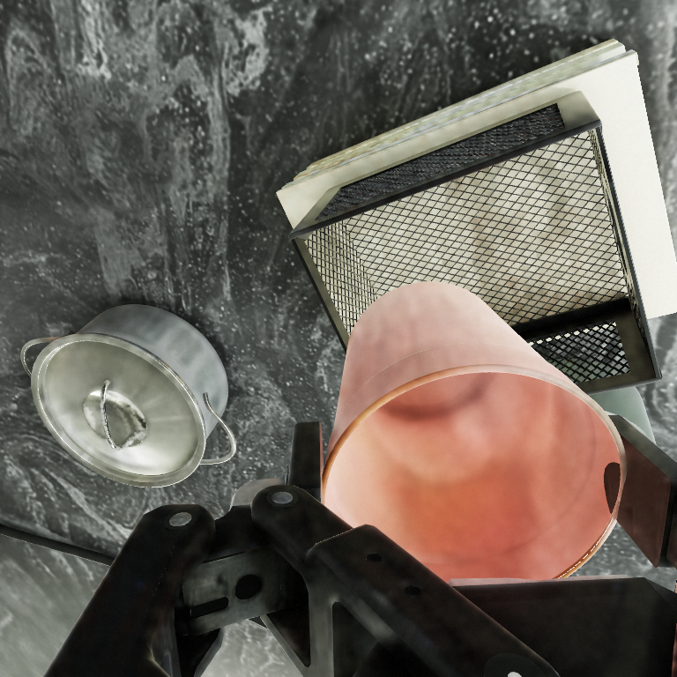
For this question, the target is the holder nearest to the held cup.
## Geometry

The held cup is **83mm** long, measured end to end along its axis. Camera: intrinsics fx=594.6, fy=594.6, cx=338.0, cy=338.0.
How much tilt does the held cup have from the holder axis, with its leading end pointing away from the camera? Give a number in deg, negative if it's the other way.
7

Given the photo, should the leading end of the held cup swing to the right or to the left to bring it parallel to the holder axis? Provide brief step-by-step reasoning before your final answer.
Leading end at (423, 352)
50 mm back along its center line: (449, 427)
If it were straight, that would be at (403, 438)
The difference has a component of 43.1 px to the right
At about 3.43 px/mm, that's 43.1 / 3.43 = 12.6 mm
Its rear end leans asin(12.6 / 50) = 15° that way, so its leading end points to the left
Final answer: Right

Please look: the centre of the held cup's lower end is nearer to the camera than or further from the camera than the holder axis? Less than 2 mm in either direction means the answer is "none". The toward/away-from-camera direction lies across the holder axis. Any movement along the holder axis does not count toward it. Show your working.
Leading end at (423, 352), holder at (472, 307)
Gap along the axis ≈ 12.9 mm
Pushed straight in, it lands at (427, 334)
Its miss has a component of 34.6 px further from the camera
Scale that way ≈ 2.32 px/mm
Offset = 34.6 / 2.32 = 14.9 mm
Final answer: Further
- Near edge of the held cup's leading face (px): (433, 280)
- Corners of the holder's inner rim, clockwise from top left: (292, 238), (595, 127), (657, 378), (386, 431)
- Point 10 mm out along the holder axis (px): (470, 319)
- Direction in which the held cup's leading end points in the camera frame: [-0.02, -0.42, 0.91]
